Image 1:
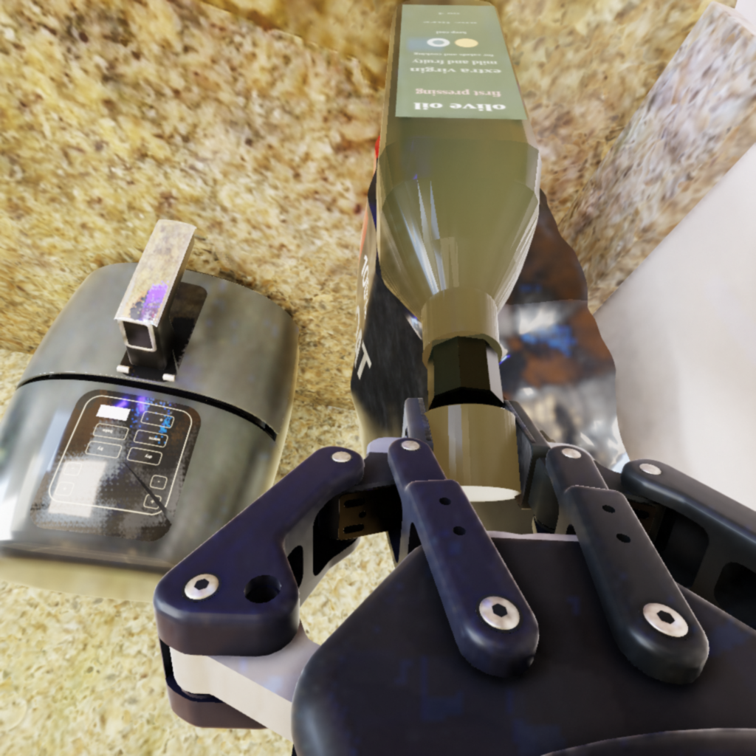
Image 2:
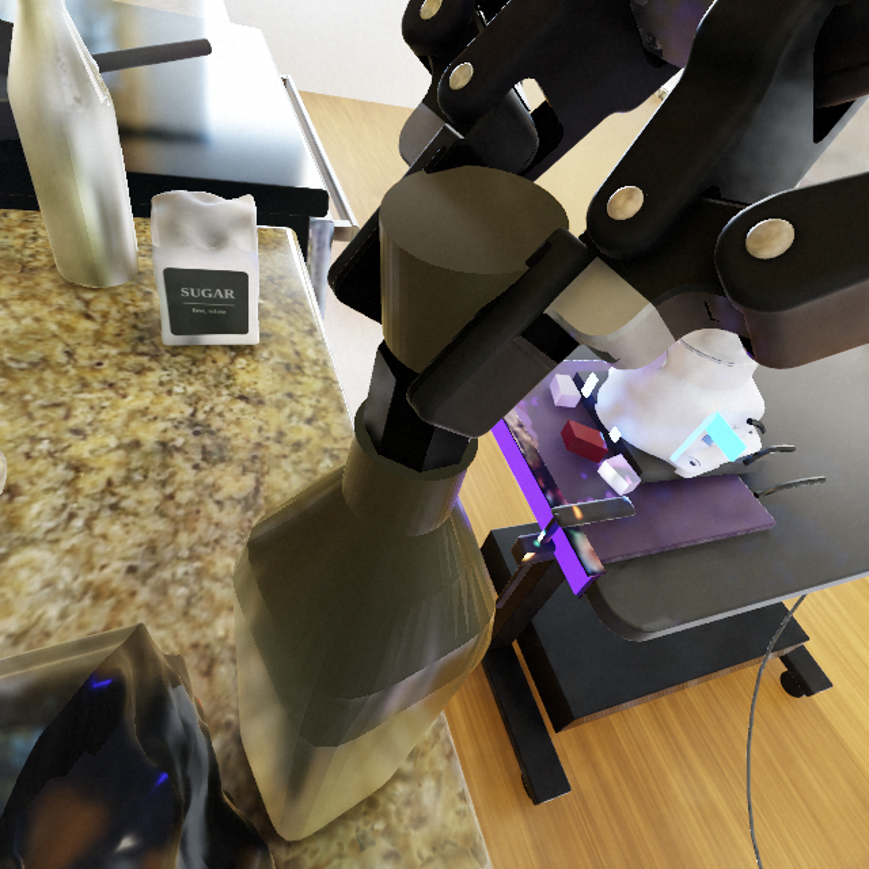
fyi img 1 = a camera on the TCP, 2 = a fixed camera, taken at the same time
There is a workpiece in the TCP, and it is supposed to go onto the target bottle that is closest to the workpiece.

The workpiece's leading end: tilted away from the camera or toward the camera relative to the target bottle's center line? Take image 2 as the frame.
Away
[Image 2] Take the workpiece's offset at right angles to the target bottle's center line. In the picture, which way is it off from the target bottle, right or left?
right
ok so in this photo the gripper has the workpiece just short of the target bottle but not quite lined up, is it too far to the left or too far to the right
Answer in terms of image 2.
too far to the right
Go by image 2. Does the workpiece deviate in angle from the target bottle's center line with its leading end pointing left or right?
Right
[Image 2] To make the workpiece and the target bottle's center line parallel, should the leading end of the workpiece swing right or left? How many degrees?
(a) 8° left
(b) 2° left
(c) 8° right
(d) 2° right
a
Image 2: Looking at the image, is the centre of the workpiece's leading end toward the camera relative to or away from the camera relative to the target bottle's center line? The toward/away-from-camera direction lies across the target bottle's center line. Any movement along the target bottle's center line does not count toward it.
Away
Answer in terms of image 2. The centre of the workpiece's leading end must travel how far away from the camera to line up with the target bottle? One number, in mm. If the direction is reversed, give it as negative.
-2.8
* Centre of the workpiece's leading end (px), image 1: (466, 418)
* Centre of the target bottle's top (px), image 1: (465, 407)
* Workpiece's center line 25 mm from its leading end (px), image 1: (469, 492)
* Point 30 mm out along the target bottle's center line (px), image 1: (471, 487)
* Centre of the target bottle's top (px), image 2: (440, 357)
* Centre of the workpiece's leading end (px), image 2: (460, 327)
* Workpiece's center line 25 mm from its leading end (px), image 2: (474, 216)
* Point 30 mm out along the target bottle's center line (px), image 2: (482, 222)
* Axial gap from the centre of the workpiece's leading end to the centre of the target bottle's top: 6.6 mm
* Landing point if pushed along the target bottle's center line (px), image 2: (451, 352)
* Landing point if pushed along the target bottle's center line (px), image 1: (465, 402)
